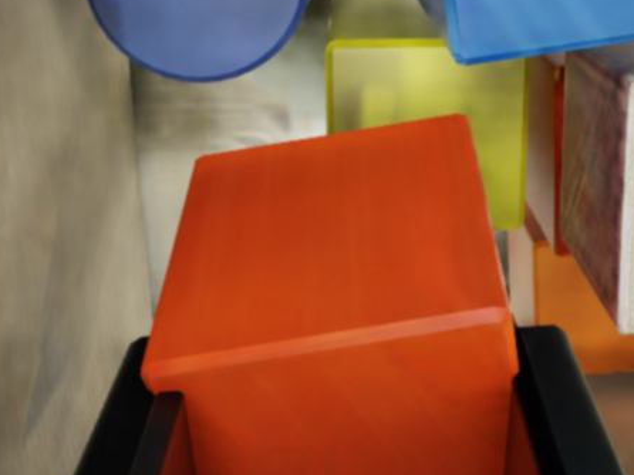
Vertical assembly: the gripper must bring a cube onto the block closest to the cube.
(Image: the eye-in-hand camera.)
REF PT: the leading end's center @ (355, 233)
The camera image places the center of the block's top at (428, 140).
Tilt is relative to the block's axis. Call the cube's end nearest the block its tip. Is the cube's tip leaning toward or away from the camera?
It's leaning toward the camera.
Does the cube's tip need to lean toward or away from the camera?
It needs to lean away from the camera.
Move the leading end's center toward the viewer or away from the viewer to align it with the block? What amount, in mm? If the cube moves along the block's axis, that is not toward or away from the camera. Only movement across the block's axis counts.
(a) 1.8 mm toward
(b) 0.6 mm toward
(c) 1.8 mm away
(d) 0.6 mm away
a
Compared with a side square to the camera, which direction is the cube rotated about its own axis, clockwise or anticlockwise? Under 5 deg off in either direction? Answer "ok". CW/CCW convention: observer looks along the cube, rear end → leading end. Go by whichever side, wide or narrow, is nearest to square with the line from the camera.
anticlockwise
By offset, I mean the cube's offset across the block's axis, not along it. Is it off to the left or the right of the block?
left
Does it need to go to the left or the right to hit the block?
right
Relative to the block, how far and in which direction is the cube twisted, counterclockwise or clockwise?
It's twisted 10.5° counterclockwise.
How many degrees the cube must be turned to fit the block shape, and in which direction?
10.5° clockwise
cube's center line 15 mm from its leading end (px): (356, 340)
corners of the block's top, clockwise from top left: (323, 40), (533, 38), (526, 233), (326, 238)
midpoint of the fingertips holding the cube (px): (355, 423)
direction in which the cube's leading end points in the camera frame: [-0.07, -0.50, 0.86]
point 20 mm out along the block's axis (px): (445, 193)
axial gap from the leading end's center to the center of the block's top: 22.6 mm
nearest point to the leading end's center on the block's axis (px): (448, 202)
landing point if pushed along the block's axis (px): (353, 165)
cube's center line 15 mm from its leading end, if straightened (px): (357, 299)
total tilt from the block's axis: 18.3 deg
